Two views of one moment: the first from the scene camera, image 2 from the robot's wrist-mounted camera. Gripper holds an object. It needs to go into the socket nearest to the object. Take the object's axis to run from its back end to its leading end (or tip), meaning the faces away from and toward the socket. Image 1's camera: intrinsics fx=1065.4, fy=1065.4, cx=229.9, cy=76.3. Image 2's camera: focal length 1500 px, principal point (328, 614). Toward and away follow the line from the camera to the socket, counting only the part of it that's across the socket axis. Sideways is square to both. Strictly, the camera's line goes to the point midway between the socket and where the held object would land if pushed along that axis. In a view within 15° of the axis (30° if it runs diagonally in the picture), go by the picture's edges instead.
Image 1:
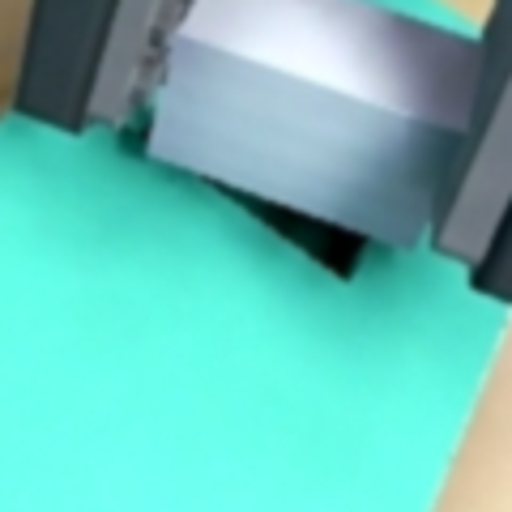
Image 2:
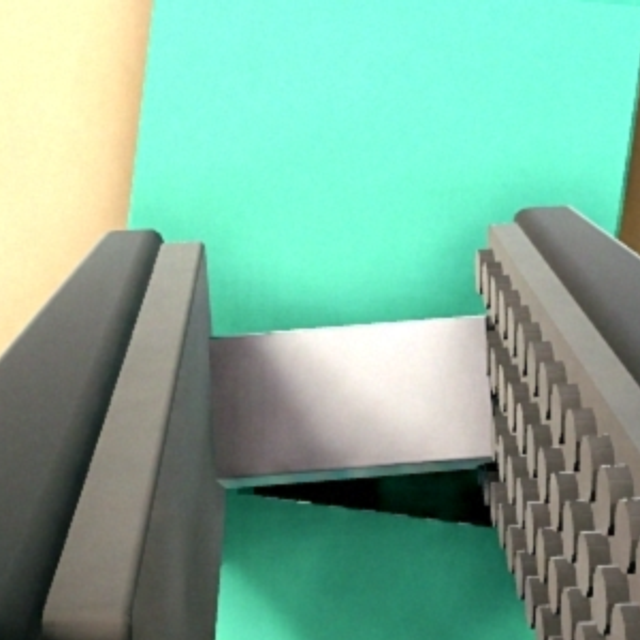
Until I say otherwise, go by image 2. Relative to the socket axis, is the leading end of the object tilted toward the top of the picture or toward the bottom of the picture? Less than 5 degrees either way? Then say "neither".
neither
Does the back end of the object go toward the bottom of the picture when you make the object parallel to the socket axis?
yes
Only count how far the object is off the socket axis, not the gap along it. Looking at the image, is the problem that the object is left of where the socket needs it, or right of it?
It's left of it.
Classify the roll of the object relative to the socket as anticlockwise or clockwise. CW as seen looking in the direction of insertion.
anticlockwise
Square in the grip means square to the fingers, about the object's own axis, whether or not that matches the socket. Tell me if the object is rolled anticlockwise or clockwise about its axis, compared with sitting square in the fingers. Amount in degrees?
1 degree anticlockwise
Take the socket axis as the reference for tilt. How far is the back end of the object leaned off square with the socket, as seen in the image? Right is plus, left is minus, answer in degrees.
9°
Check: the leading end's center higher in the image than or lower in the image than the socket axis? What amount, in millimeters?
2 mm higher
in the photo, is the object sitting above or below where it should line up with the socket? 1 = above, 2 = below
1
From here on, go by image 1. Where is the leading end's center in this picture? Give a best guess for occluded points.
(295, 155)
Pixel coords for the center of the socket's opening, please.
(264, 160)
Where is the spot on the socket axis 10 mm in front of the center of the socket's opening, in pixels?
(316, 75)
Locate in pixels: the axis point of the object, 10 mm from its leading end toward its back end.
(331, 57)
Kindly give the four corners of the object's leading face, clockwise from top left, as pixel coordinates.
(190, 68), (434, 156), (413, 252), (146, 153)
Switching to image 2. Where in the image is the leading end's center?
(345, 413)
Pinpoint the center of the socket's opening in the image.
(372, 444)
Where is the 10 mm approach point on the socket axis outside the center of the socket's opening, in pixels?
(357, 438)
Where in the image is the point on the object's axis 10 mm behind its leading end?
(349, 400)
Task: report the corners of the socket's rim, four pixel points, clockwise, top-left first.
(253, 361), (511, 392), (492, 528), (237, 494)
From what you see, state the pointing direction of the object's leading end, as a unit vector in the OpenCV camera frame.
[-0.02, -0.04, 1.00]
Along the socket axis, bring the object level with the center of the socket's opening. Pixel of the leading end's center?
(351, 417)
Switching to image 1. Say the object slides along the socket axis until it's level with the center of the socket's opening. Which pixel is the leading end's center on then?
(274, 189)
